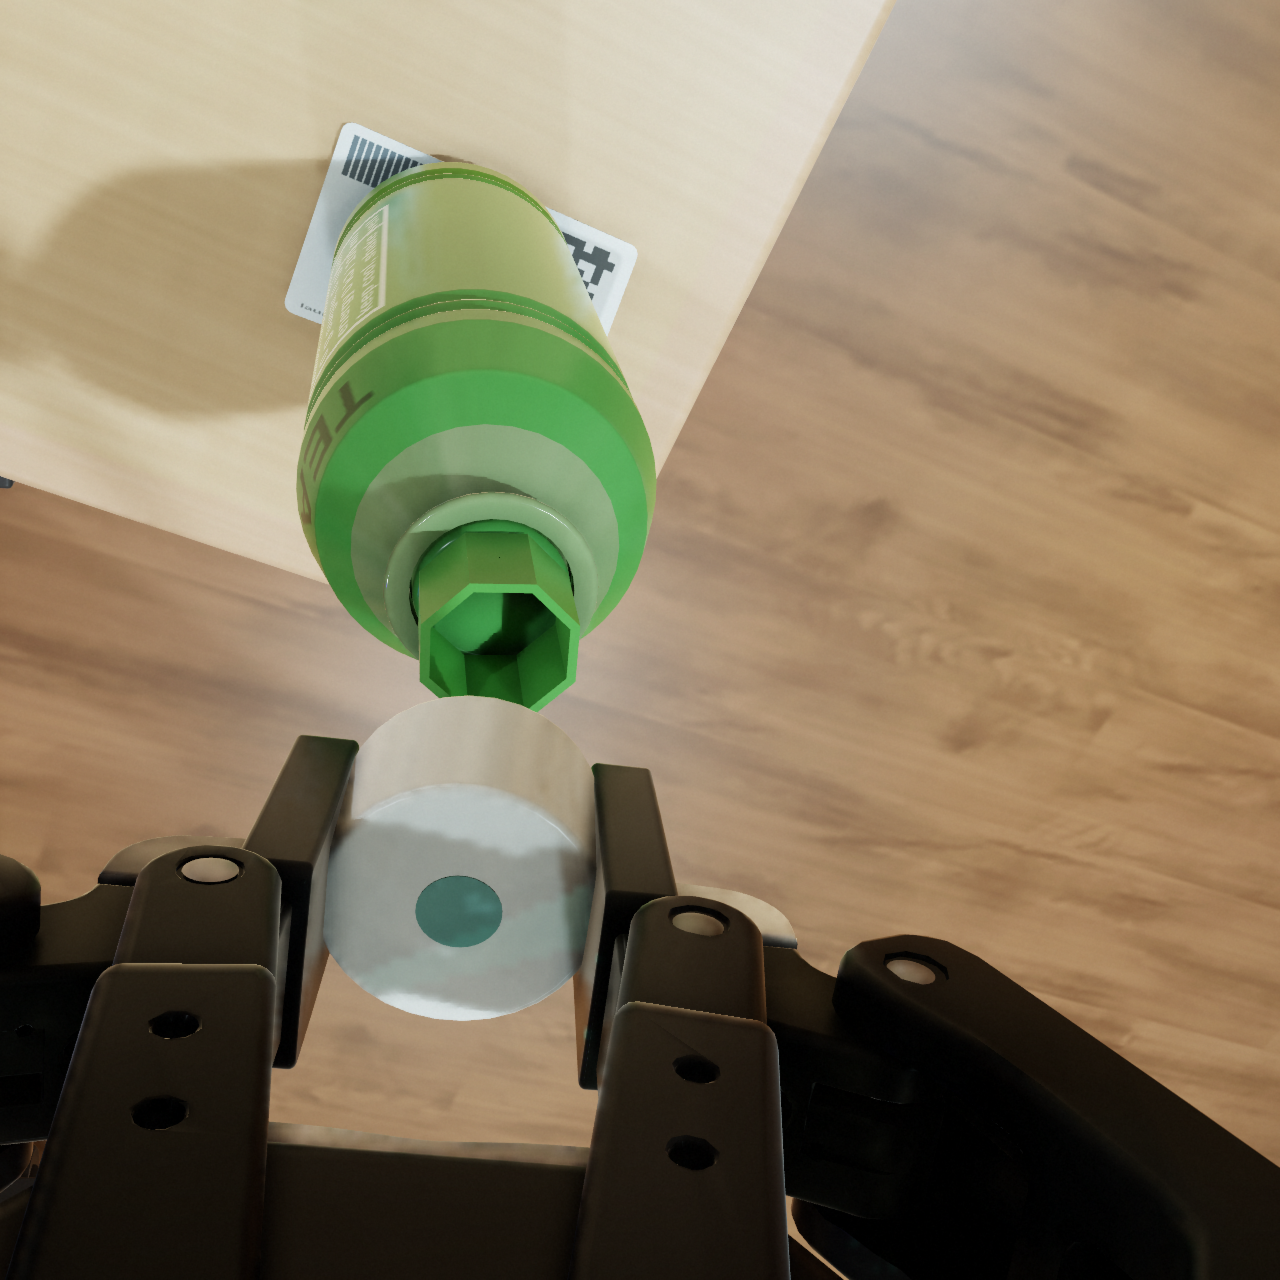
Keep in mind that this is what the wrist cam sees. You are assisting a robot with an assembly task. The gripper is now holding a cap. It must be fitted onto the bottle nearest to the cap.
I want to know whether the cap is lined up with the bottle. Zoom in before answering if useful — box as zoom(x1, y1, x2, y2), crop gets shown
zoom(190, 380, 770, 960)
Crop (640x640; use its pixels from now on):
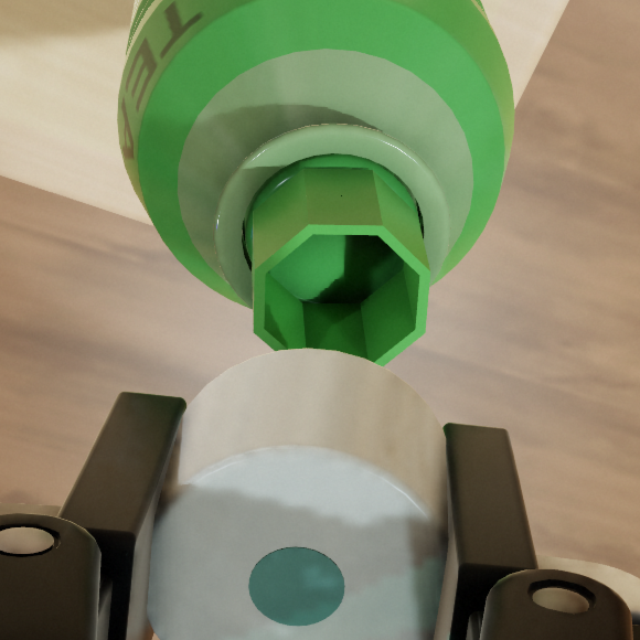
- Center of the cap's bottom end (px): (311, 469)
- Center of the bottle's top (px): (341, 302)
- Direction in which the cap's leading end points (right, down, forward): [-0.05, -0.42, 0.91]
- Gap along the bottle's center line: 41.0 mm
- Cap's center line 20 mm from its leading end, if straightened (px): (321, 596)
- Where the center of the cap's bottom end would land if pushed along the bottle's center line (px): (297, 280)

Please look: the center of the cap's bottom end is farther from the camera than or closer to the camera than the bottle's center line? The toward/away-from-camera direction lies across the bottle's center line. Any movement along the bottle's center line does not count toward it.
Closer

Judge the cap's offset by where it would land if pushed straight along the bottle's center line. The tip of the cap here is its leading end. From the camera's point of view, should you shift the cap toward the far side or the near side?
The far side

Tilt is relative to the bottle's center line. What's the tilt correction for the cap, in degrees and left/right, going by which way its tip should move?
6.0° left

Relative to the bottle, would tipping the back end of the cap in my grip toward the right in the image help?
Yes

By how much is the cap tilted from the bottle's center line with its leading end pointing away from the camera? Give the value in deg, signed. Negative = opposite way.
5.4

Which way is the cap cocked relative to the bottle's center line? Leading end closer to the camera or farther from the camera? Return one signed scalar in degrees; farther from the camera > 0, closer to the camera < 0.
5.4
